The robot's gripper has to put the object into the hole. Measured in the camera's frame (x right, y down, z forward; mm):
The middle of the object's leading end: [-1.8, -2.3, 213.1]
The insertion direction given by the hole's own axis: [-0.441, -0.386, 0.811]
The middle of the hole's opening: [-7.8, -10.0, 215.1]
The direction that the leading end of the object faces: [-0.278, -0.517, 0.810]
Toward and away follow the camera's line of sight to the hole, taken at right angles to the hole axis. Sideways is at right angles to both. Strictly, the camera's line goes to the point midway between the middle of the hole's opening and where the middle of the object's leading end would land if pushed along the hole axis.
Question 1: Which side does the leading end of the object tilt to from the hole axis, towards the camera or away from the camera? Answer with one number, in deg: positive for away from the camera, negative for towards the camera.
2

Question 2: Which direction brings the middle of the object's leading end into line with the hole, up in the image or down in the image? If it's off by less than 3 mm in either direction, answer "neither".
neither

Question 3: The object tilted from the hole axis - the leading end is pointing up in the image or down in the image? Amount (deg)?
12° up

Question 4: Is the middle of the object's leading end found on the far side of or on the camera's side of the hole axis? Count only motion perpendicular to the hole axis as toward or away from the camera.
Far side
